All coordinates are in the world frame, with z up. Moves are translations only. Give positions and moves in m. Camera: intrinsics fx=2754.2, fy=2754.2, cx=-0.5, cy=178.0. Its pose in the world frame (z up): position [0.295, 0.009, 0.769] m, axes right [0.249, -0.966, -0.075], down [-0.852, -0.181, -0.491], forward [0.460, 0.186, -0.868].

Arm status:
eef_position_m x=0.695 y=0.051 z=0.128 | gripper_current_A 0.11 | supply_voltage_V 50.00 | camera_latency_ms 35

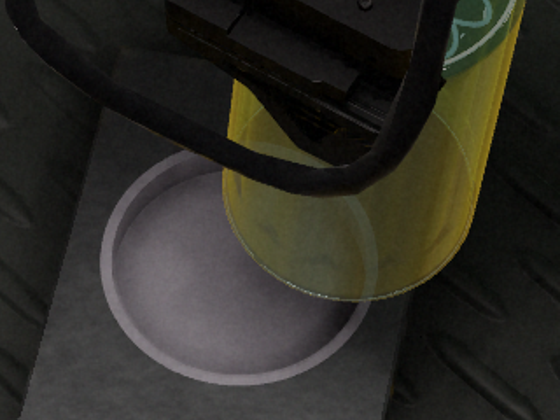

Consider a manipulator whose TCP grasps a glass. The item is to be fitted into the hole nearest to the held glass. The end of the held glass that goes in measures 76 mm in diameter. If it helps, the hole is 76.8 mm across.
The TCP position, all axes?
x=0.695 y=0.051 z=0.128

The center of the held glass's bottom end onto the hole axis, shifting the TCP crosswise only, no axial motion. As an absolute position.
x=0.669 y=0.079 z=0.128
